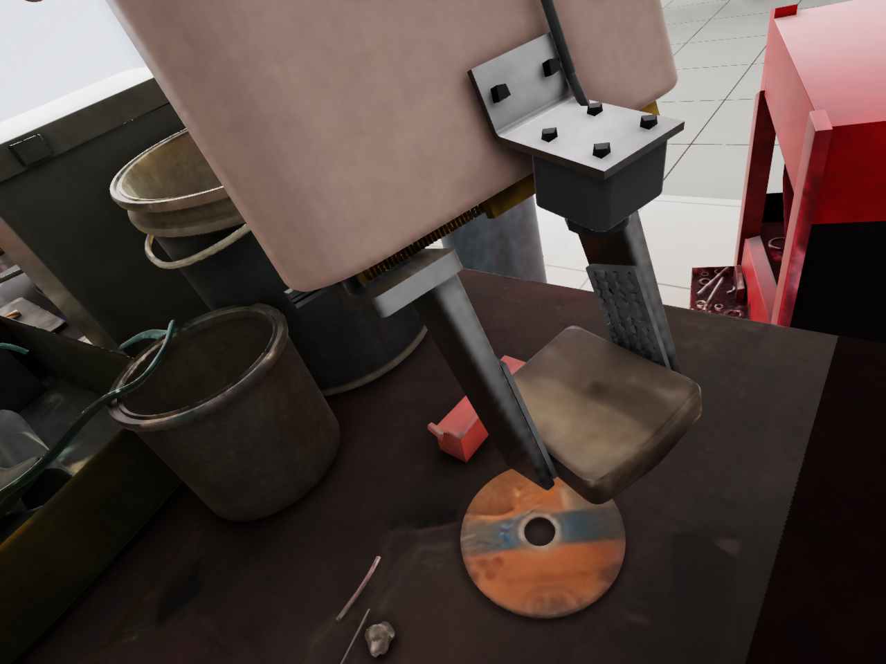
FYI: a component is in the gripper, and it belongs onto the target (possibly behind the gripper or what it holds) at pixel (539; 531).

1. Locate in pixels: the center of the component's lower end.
(590, 415)
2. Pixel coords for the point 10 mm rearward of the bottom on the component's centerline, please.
(587, 398)
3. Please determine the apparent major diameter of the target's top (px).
165
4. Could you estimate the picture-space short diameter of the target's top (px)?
154
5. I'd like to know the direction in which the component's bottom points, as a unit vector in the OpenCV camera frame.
[0.25, 0.75, 0.61]
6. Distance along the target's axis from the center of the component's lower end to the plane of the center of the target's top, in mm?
113.9 mm
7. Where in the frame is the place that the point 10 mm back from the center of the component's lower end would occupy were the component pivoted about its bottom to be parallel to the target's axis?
(588, 398)
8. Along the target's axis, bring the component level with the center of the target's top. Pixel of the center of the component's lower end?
(606, 556)
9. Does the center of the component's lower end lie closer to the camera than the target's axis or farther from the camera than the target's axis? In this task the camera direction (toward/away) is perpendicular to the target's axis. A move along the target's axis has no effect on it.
closer
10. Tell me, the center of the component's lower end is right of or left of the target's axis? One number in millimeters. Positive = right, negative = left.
32.6
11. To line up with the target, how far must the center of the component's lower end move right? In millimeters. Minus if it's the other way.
-32.6
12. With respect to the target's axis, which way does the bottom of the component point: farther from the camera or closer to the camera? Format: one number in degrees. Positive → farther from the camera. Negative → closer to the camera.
0
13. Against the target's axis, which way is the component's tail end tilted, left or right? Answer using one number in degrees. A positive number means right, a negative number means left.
0
